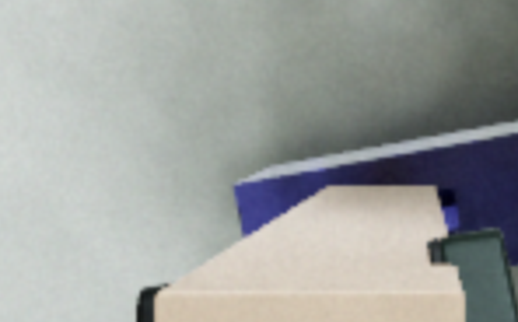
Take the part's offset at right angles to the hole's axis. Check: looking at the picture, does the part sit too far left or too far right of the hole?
Too far left
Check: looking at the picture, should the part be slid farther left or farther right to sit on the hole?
Farther right
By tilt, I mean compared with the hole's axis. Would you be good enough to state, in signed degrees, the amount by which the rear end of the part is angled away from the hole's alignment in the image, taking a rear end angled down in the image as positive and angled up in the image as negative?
-3.4°
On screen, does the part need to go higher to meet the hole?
No
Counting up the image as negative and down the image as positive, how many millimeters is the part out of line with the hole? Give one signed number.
-4.8 mm
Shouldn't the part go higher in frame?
No
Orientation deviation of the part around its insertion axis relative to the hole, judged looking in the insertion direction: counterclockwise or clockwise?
clockwise
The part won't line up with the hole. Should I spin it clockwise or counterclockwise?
Spin it 10.2° counterclockwise.
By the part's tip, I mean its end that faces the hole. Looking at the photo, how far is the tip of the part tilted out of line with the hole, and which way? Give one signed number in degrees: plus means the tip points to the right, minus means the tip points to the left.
-3.4°
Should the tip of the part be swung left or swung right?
It should be swung right.
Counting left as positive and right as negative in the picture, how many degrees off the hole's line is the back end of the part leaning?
-3.4°
